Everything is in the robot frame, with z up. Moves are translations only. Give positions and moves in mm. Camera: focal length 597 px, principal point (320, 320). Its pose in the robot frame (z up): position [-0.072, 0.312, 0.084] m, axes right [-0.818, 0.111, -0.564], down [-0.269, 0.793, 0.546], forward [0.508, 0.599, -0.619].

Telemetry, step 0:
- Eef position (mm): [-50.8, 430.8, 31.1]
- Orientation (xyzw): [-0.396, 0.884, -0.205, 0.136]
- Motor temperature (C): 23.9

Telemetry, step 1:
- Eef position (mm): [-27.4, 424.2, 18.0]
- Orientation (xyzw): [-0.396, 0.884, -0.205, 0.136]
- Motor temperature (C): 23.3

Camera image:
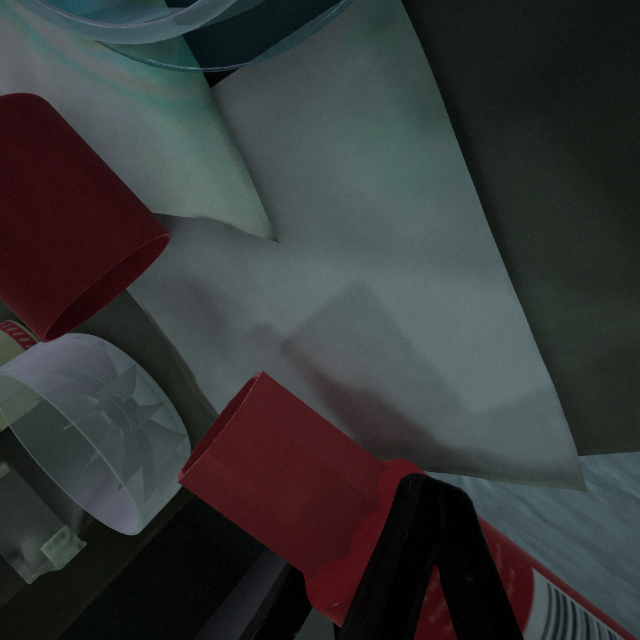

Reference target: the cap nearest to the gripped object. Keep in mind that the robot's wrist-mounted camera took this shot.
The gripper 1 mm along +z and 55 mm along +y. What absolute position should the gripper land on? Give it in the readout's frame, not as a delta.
[-27.4, 479.2, 19.0]
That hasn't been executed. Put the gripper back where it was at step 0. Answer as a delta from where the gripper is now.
[-23.4, 6.6, 13.1]
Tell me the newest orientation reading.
[-0.396, 0.884, -0.205, 0.136]
